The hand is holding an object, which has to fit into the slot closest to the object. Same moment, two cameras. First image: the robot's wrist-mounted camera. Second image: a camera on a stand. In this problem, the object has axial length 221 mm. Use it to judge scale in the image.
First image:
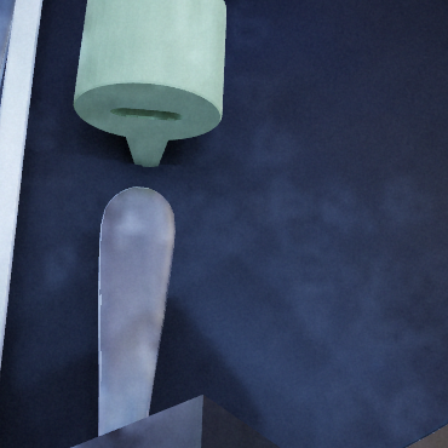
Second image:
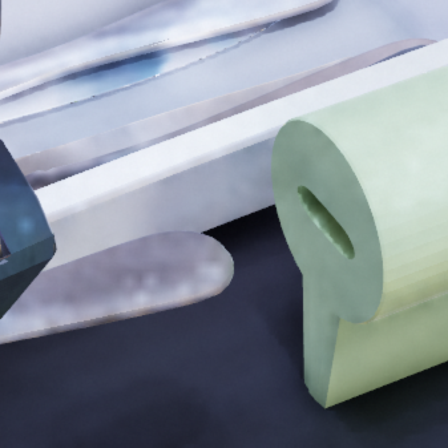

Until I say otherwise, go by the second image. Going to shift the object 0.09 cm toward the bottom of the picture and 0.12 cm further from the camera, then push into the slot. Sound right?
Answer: Not yet. Swing the object's rear end 4° toward the bottom of the picture and 5° further from the camera, pivoting on its leading end. Then make that move, and push it straight in.
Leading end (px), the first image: (141, 187)
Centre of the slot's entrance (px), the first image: (147, 114)
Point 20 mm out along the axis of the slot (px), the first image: (141, 176)
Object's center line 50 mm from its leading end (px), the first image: (126, 367)
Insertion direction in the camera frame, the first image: [0.07, -0.92, 0.37]
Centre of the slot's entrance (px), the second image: (325, 222)
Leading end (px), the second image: (227, 252)
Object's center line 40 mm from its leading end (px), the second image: (56, 300)
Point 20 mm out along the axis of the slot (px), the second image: (243, 251)
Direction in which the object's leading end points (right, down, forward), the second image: [0.89, -0.23, 0.40]
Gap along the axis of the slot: 2.40 cm
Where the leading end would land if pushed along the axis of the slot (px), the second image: (326, 217)
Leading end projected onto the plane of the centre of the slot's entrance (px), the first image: (148, 112)
